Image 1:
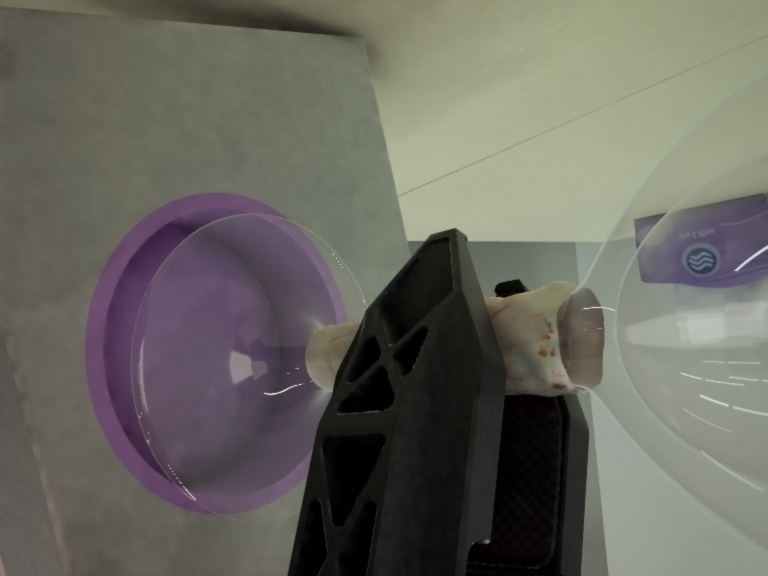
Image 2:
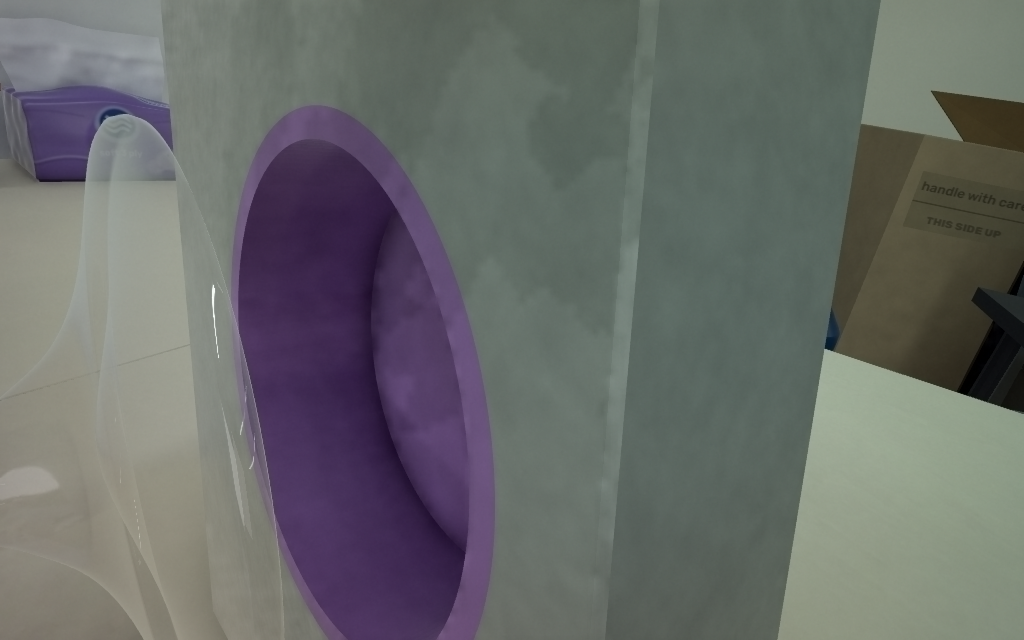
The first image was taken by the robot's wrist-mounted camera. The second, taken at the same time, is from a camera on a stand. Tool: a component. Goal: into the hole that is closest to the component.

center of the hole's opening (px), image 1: [238, 349]
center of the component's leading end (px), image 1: [269, 363]
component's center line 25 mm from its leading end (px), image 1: [347, 357]
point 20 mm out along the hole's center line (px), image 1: [290, 344]
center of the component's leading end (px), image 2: [169, 438]
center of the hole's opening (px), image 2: [319, 400]
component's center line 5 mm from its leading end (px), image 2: [117, 450]
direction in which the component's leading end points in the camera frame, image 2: [0.76, -0.13, 0.64]
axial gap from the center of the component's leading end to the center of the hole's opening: 21 mm
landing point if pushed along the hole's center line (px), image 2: [344, 400]
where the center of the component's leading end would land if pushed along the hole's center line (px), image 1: [215, 367]

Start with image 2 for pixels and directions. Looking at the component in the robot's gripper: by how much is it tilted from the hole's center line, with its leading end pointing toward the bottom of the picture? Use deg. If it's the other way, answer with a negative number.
-1

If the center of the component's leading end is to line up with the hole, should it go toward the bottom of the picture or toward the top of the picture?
up

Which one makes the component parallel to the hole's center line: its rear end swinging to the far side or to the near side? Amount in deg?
0°

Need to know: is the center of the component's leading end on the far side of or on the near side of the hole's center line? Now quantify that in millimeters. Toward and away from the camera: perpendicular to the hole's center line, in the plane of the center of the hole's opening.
near side, 8 mm

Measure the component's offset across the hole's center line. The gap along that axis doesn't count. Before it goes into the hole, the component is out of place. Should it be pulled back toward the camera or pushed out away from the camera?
Pushed out
